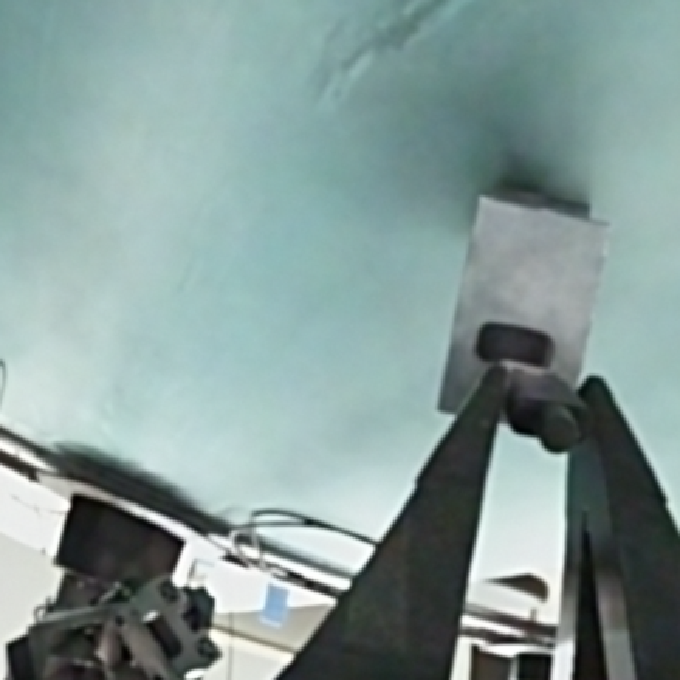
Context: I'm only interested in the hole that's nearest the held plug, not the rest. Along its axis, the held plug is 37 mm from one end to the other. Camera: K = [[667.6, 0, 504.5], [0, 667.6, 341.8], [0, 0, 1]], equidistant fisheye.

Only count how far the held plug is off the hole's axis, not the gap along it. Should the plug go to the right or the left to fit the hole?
It should go to the left.

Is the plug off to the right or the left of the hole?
It's off to the right.
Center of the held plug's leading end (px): (526, 375)
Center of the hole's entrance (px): (513, 348)
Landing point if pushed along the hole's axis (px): (525, 374)

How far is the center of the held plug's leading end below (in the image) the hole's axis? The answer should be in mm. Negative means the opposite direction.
6

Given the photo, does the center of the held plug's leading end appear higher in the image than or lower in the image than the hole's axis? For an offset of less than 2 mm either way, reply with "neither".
Lower

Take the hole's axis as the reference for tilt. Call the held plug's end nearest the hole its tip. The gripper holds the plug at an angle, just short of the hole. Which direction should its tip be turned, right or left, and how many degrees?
Right, 6 degrees

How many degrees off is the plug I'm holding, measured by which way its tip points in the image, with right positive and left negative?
-6°
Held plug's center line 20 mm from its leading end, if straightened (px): (531, 382)
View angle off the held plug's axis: 17°
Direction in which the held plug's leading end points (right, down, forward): [-0.11, -0.21, 0.97]

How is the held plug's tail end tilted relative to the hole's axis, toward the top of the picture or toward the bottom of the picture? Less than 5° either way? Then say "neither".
Down

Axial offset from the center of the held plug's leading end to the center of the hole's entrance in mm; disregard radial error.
Can't tell exactly when looking along the axis: about 0 to 13 mm. A look from the side would settle it.
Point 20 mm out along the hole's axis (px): (516, 351)

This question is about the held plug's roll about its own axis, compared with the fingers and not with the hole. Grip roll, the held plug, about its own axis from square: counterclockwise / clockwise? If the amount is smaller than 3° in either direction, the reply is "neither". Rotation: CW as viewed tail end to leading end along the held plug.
neither
